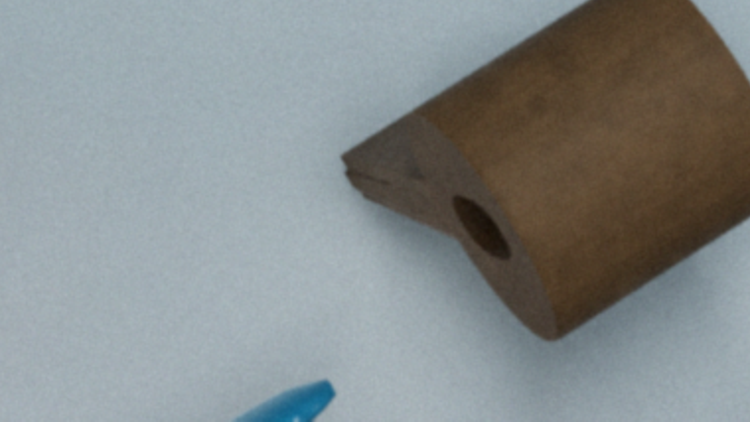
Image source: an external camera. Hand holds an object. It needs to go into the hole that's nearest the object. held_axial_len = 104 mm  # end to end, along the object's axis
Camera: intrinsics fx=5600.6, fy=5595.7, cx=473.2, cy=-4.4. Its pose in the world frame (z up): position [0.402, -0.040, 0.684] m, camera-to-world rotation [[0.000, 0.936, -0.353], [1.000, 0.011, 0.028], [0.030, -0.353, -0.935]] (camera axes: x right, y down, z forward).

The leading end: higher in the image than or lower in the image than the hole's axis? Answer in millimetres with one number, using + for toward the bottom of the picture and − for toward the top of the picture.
6

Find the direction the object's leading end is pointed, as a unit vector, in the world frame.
[-0.50, 0.86, 0.05]

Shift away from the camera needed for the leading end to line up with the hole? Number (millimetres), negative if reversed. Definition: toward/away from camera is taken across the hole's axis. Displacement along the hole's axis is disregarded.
5

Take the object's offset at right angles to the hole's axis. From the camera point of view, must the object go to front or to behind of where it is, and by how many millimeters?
To behind, 5 mm

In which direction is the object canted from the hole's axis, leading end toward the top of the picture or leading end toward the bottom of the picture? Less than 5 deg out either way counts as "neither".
neither

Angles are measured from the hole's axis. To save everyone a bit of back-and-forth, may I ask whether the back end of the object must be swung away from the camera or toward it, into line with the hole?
Toward

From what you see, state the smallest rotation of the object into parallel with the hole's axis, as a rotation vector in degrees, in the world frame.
[-2, -2, 4]

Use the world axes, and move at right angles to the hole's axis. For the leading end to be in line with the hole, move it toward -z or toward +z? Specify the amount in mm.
4 mm -z

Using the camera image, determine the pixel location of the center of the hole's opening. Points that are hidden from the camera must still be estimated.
(481, 227)

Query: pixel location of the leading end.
(331, 387)

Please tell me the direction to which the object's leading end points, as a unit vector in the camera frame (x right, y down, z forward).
[0.86, -0.48, 0.16]

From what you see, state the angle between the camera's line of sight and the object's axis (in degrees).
84

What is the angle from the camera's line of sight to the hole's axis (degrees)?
78

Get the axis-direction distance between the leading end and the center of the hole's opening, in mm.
26

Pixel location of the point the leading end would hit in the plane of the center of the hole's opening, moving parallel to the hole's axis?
(518, 268)

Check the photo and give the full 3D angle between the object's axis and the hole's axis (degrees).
5

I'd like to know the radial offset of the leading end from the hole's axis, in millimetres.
8
